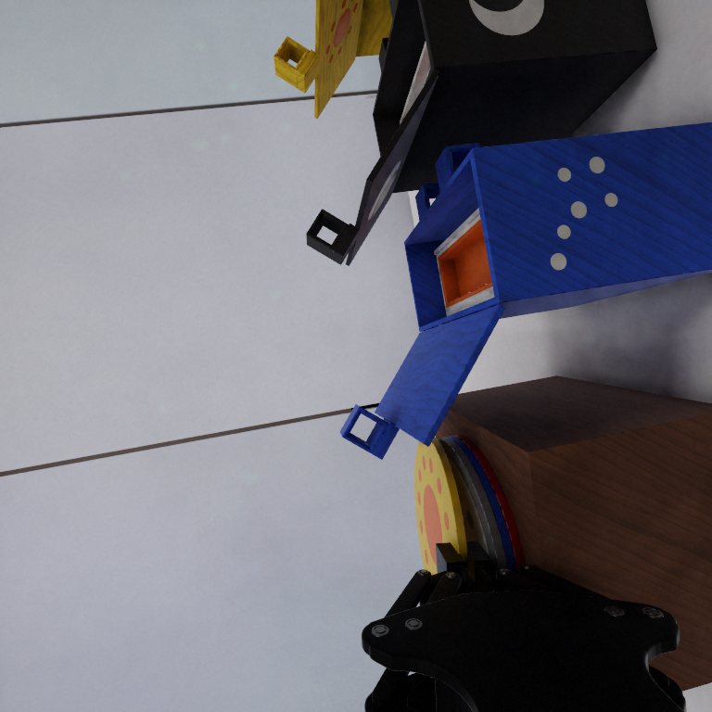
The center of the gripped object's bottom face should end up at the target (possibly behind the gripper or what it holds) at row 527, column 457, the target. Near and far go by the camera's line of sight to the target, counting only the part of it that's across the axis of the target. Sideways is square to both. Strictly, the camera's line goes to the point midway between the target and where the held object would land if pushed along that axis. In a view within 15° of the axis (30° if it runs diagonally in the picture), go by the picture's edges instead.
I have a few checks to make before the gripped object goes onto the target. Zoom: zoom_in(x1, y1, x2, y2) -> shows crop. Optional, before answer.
zoom_in(290, 350, 620, 680)
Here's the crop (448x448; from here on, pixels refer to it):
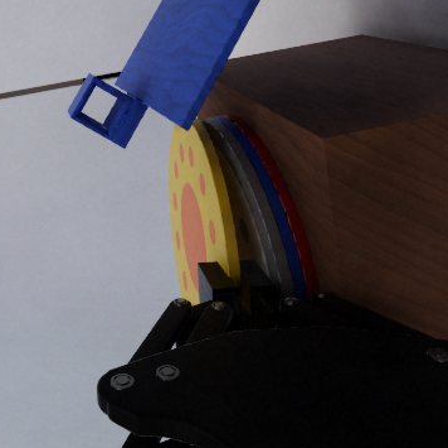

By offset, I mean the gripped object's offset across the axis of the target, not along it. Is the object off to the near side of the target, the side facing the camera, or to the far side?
far

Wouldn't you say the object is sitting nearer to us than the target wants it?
No

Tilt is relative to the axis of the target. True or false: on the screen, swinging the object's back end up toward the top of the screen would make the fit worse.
True

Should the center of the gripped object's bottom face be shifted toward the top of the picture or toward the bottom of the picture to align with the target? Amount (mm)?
Down, 3.7 mm

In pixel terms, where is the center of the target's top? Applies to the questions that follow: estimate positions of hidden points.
[227, 241]

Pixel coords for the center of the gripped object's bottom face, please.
[202, 236]

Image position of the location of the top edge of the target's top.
[193, 122]

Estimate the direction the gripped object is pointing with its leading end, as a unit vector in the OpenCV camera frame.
[1.00, -0.04, 0.06]

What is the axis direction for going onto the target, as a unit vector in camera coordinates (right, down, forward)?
[0.98, -0.16, 0.12]

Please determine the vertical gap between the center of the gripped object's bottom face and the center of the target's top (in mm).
7.5 mm

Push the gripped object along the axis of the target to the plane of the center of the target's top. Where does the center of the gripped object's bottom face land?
[221, 231]

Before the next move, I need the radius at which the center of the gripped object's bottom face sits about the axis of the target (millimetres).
6.6 mm
